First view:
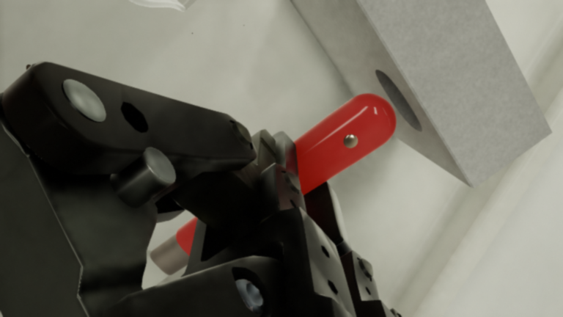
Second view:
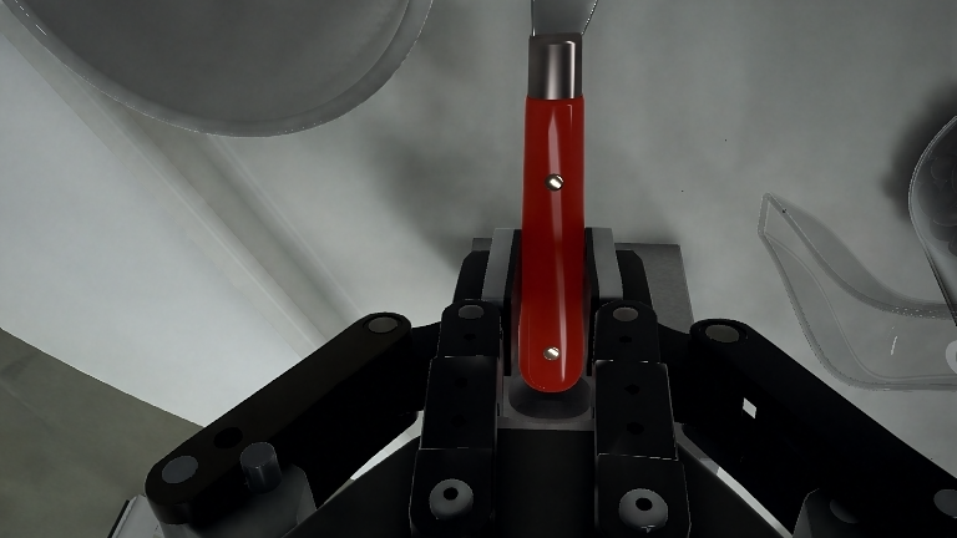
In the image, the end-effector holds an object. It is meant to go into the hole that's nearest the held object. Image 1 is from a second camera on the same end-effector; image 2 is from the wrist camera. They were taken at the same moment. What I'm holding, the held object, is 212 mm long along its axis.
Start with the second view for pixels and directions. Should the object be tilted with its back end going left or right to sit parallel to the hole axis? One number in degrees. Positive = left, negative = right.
-2
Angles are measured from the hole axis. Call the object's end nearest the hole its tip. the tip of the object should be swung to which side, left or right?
left
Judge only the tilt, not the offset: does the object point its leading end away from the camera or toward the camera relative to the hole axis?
toward
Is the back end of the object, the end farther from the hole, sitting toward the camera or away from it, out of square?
Away from it
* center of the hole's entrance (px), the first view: (398, 100)
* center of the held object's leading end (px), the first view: (391, 105)
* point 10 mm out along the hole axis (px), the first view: (372, 119)
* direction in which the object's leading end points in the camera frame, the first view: [0.80, -0.56, -0.24]
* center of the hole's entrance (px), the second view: (549, 394)
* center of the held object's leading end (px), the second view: (550, 387)
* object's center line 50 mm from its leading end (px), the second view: (553, 233)
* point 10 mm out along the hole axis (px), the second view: (551, 370)
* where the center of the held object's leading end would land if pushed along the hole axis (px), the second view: (550, 393)
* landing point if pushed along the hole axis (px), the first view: (397, 100)
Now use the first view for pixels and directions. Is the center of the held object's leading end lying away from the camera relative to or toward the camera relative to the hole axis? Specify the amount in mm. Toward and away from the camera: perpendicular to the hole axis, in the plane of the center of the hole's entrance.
away, 0.4 mm
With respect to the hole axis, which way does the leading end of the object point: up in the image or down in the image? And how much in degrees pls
down, 2°
